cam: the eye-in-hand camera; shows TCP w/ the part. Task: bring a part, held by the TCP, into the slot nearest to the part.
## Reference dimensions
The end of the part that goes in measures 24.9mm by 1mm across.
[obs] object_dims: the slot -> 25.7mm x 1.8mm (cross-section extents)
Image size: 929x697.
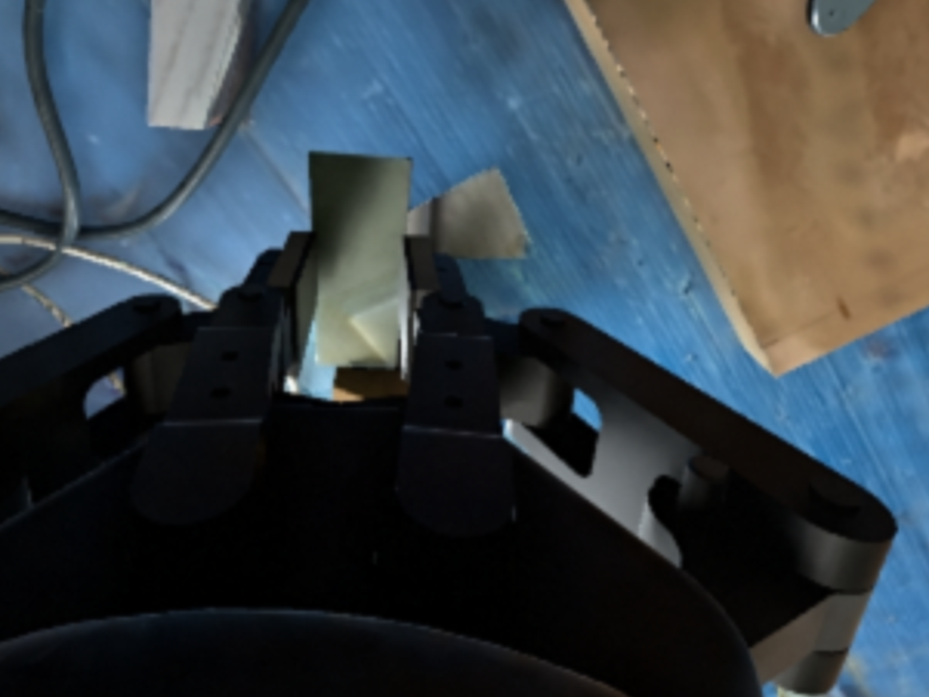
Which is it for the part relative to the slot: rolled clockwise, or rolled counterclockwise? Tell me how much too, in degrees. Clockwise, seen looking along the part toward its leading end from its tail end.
1° clockwise
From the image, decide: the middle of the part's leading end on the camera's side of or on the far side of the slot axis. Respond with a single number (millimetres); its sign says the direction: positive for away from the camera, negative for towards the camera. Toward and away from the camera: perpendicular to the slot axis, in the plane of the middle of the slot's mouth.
-3
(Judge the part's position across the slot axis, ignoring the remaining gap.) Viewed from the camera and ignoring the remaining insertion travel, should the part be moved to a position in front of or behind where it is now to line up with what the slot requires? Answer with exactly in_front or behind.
behind
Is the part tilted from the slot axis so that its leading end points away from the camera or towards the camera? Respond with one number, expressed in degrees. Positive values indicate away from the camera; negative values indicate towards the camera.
12
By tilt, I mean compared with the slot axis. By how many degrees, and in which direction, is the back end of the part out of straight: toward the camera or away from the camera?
12°, toward the camera
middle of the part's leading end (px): (355, 367)
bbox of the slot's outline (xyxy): [351, 365, 434, 372]
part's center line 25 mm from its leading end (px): (357, 302)
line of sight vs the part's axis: 45°
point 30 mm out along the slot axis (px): (396, 280)
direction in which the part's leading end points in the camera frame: [-0.03, 0.85, 0.52]
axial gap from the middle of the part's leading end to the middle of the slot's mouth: 2 mm
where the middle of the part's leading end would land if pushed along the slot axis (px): (355, 373)
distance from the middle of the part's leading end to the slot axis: 12 mm
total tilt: 12°
